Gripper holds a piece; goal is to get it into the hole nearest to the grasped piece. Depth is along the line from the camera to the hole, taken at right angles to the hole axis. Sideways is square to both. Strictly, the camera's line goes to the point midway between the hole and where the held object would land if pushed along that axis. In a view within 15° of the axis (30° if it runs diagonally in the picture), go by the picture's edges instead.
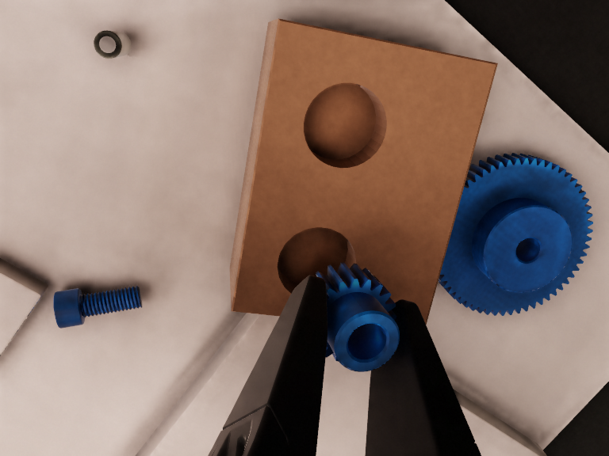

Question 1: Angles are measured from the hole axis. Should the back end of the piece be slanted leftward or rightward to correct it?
It should be slanted leftward.

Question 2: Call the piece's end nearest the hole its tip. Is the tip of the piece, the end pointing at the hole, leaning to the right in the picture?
No

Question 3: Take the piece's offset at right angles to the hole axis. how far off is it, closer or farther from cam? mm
closer, 2.1 mm

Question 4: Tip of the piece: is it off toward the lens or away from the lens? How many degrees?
Toward the lens, 3°

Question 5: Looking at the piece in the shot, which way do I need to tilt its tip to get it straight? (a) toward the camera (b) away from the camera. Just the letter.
b

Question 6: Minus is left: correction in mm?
-1.7 mm

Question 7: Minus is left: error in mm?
1.7 mm

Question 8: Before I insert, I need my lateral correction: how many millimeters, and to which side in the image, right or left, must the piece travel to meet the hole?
1.7 mm, left
